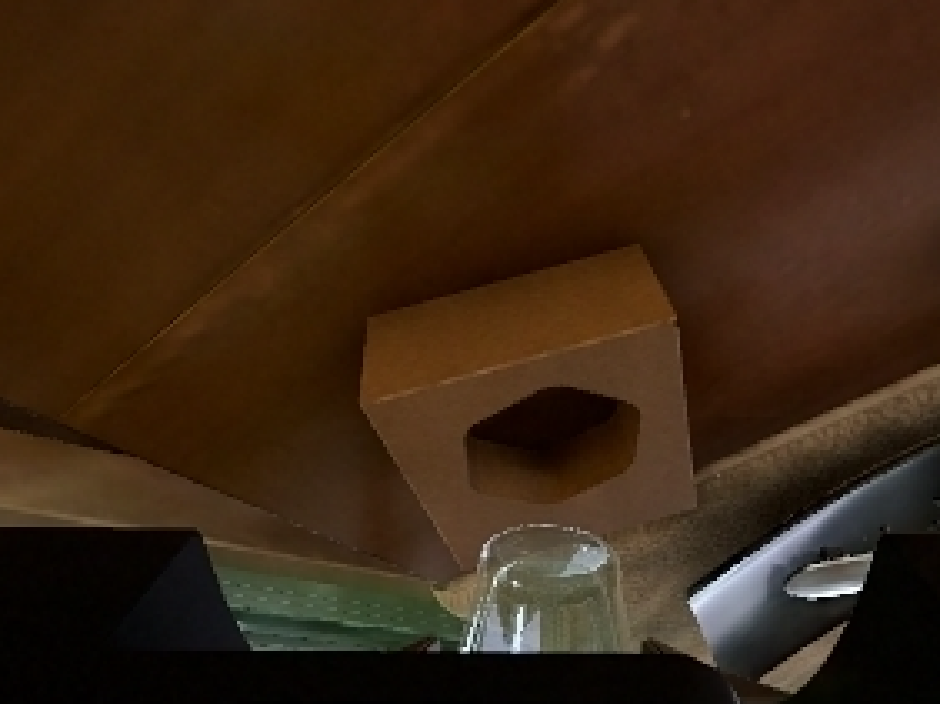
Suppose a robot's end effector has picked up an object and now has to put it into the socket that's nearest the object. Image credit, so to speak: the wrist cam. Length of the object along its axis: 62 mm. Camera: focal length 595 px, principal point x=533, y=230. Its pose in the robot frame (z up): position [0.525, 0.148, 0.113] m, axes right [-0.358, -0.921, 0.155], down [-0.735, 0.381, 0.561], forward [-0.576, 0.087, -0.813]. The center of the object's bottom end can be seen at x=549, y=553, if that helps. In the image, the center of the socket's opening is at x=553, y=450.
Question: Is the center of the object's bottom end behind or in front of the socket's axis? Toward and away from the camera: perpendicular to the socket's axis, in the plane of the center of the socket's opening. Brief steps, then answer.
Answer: Leading end at x=549, y=553, socket at x=553, y=450
Gap along the axis ≈ 6.7 mm
Pushed straight in, it lands at x=545, y=528
Its miss has a component of 74.1 px away from the viewer
Scale that way ≈ 2.19 px/mm
Offset = 74.1 / 2.19 = 33.8 mm
Answer: behind

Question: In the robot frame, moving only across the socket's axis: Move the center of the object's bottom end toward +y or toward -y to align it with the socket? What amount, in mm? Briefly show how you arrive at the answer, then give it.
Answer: Move to the right ≈ 5.8 mm, along [-0.25, -0.97, 0.00]
Move away from the viewer ≈ -33.9 mm, along [-0.97, 0.25, 0.00]
y: 5.8 × -0.97 + -33.9 × 0.25 = -14.1 mm
Answer: -y, 14.1 mm

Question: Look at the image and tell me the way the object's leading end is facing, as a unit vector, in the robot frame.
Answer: [0.00, -0.23, -0.97]

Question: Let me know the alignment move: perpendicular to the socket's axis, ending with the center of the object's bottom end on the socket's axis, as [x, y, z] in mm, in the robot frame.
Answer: [31.4, -13.9, 0.0]

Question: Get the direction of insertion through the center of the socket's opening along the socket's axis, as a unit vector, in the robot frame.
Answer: [0.00, 0.00, -1.00]

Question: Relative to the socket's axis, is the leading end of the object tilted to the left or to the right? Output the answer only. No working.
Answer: right

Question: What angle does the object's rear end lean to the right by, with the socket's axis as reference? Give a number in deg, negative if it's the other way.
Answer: -13

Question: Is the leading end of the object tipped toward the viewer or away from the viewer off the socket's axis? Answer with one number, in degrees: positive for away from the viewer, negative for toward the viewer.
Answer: -4

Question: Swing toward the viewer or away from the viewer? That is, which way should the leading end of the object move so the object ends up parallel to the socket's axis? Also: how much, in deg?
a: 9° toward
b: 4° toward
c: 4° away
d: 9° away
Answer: c

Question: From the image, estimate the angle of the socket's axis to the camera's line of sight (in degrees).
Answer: 56°

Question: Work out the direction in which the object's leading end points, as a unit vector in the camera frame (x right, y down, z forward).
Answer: [0.06, -0.64, 0.77]

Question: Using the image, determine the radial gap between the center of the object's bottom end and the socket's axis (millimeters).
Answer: 34.4 mm
